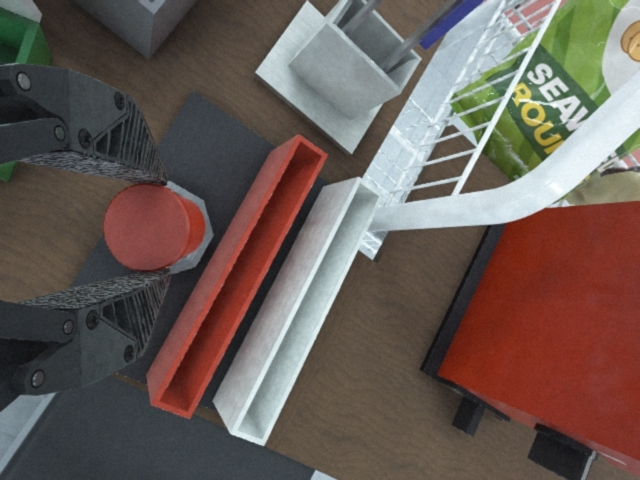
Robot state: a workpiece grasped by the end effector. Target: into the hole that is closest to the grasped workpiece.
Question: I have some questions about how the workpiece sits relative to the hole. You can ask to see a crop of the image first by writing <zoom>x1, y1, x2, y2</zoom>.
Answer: <zoom>90, 140, 260, 310</zoom>
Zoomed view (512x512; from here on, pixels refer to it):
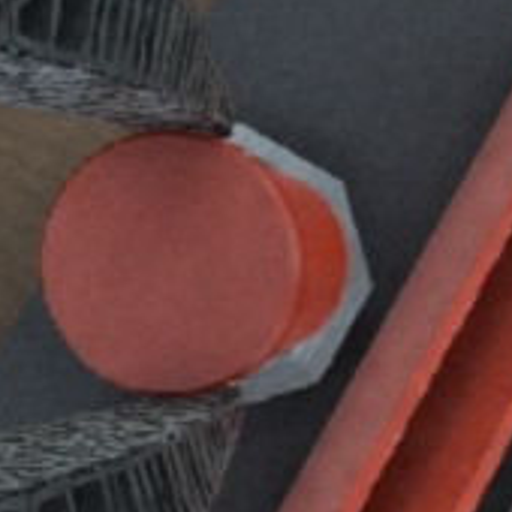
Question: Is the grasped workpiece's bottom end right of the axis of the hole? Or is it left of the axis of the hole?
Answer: Right
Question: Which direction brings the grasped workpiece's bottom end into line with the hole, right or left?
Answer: Left
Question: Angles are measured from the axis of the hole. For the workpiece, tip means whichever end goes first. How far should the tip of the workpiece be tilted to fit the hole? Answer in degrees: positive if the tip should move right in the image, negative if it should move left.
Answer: -28°
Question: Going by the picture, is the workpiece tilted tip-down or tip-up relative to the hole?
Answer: tip-up
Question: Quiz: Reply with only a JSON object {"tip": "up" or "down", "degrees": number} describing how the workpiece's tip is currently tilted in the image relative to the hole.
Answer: {"tip": "up", "degrees": 3}
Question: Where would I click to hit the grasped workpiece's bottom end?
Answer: (258, 261)
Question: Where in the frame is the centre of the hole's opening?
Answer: (224, 268)
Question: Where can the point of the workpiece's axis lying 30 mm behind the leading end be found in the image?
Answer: (178, 263)
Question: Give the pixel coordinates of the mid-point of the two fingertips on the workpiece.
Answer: (216, 262)
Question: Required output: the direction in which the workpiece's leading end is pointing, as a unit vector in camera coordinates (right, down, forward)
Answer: [0.07, -0.04, 1.00]
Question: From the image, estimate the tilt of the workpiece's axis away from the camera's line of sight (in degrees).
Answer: 23°
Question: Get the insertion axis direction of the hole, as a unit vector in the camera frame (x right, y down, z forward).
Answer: [-0.42, 0.00, 0.91]
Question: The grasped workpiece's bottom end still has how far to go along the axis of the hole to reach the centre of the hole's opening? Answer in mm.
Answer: Unclear from nearly end-on: about 18 to 46 mm. A side view would help.
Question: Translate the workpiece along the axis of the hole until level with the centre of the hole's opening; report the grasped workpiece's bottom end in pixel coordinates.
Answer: (240, 267)
